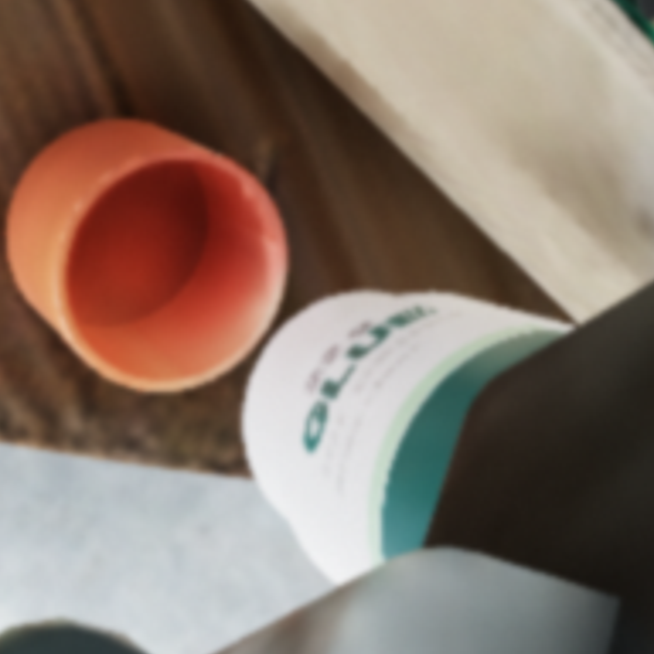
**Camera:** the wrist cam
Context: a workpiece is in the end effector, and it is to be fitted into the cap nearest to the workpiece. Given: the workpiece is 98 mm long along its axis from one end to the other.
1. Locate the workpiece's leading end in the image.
(364,417)

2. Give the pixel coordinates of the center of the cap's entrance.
(174,270)

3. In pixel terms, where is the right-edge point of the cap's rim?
(278,260)

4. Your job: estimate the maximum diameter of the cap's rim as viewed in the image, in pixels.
229

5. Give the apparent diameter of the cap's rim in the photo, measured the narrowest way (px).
203

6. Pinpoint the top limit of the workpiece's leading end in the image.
(358,291)

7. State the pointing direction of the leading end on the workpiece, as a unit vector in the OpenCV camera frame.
[-0.26, 0.12, 0.96]

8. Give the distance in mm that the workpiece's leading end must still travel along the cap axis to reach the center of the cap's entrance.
32.1 mm

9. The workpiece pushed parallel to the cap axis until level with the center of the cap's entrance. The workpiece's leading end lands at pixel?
(249,334)

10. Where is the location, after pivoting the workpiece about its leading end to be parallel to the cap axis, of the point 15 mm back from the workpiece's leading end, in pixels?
(431,465)

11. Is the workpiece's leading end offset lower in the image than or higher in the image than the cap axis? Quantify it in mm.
7.8 mm lower

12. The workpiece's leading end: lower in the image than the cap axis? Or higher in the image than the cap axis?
lower

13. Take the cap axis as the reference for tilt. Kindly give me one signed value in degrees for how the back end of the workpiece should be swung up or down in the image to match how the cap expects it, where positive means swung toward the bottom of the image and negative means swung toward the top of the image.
+9°

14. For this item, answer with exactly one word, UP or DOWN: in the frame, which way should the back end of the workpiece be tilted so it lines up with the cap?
DOWN

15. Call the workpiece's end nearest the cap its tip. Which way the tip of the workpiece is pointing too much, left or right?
It points too much to the right.

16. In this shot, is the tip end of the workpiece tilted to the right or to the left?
It's tilted to the right.

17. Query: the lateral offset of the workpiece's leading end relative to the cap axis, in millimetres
11.6
